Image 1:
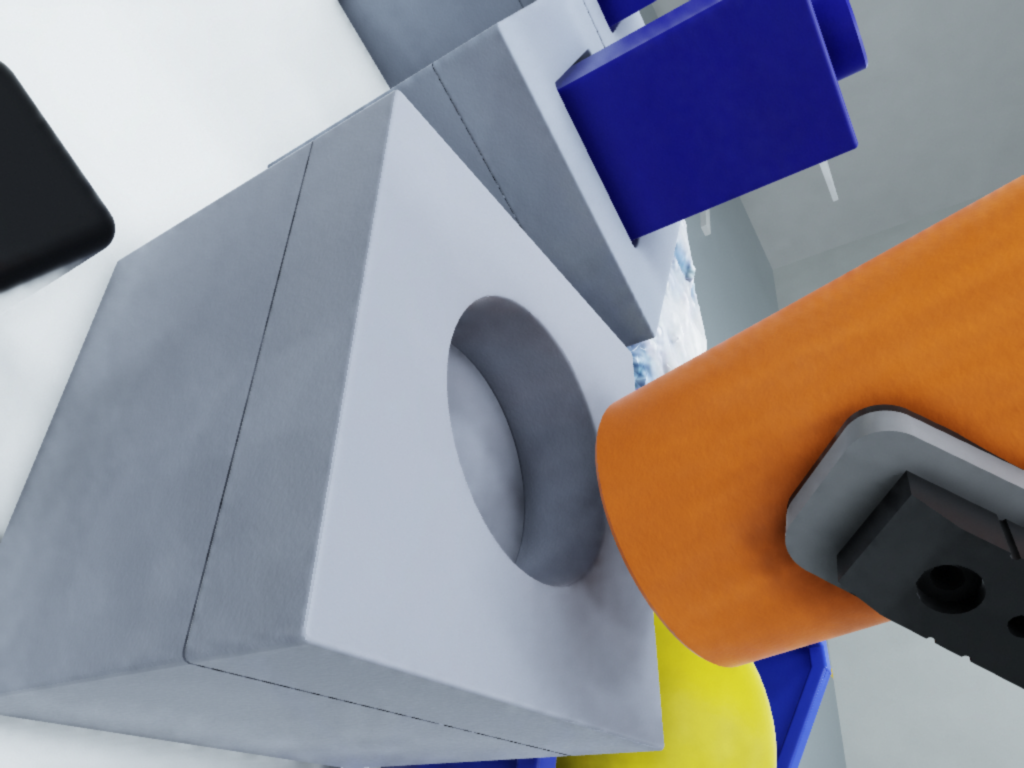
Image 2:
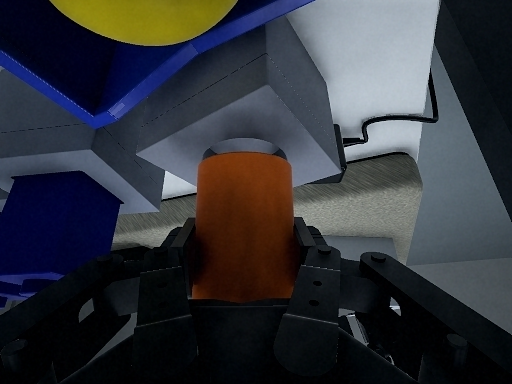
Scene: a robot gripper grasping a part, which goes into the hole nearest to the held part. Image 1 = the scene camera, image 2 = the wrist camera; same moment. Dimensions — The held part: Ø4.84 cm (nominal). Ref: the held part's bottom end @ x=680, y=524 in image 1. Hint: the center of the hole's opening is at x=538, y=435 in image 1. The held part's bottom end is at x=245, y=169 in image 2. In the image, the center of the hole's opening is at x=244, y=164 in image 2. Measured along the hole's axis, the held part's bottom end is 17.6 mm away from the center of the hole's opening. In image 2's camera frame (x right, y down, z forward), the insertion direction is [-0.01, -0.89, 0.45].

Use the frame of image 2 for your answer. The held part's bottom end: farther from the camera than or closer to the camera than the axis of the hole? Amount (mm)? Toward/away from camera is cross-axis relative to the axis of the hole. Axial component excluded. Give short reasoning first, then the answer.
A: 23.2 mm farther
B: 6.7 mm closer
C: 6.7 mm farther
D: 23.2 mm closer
Image 2: leading end at x=245, y=169, hole at x=244, y=164
Image 1: leading end at x=680, y=524, hole at x=538, y=435
Let g be the gap along the axis, d the offset away from image 2's camera, and s the offset to the right in image 2
s ≈ 0.2 mm
In image 2 it looks 2.5 mm out along the axis: 0.85 g + 0.53 d = 2.5
In image 1 it looks 21.9 mm across the axis (down is positive): -0.94 d + 0.35 s = 21.9
Solving: g = 17.4 mm, d = -23.2 mm
Final answer: D
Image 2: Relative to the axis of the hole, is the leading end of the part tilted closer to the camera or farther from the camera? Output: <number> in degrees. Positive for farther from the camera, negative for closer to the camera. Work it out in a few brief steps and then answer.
If it were straight, the part would be seen about 59° from end-on
It's seen about 71° from end-on
Its tail end leans 71 - 59 = 12° farther from the camera, so its leading end points closer to the camera
Final answer: -12
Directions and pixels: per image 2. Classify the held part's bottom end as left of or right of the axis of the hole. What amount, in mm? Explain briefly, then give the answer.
Leading end at x=245, y=169, hole at x=244, y=164
Gap along the axis ≈ 17.6 mm
Pushed straight in, it lands at x=245, y=141
Its miss has a component of 0.3 px right
Scale that way ≈ 1.71 px/mm
Offset = 0.3 / 1.71 = 0.2 mm
Final answer: 0.2 mm right
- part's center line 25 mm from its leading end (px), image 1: x=814, y=467
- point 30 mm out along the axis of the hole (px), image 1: x=698, y=387
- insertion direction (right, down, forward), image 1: [-0.84, 0.28, 0.47]
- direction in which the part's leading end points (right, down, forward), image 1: [-0.73, 0.46, 0.51]
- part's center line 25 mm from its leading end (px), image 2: x=245, y=216
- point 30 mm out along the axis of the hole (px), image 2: x=244, y=208
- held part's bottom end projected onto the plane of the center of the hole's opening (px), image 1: x=590, y=543
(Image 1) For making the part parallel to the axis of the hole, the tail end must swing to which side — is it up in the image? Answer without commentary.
no
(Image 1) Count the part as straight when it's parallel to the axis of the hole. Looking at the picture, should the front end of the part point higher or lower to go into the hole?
higher
